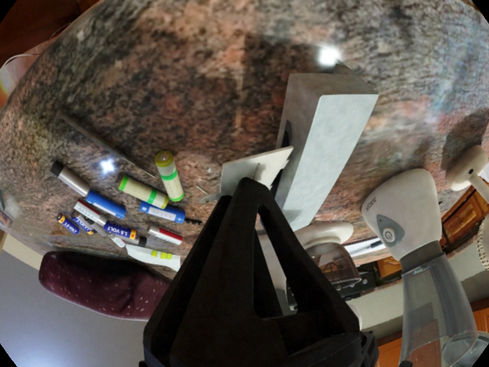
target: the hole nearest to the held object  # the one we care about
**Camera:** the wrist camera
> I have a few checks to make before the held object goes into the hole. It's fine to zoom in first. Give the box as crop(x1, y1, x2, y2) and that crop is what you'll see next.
crop(150, 70, 310, 230)
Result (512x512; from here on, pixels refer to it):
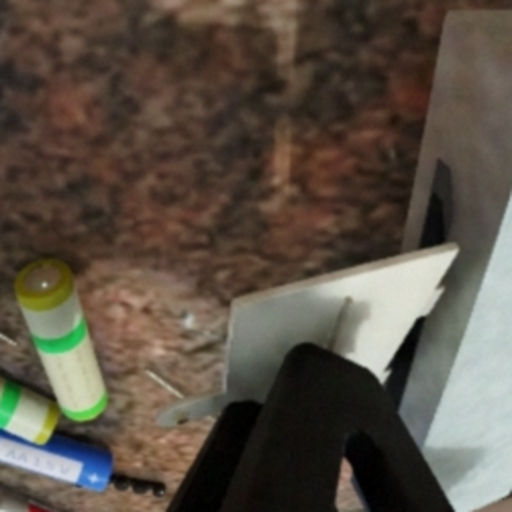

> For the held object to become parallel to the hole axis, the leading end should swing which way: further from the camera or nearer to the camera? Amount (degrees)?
1.2° nearer

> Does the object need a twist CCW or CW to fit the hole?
It needs a 14.2° twist CCW.

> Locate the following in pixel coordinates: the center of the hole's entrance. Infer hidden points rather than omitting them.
(408, 338)

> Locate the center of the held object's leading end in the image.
(407, 342)

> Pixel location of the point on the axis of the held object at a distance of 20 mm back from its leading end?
(300, 376)

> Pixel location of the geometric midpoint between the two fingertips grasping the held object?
(298, 386)

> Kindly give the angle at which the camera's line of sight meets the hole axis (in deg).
64.3

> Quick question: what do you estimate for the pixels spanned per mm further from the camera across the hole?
2.5

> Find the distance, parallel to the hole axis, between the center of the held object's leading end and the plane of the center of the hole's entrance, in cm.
0.15 cm

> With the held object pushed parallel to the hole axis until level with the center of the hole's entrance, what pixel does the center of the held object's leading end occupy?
(415, 340)

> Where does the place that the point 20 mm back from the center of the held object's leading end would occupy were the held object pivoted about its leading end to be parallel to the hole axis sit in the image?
(299, 375)
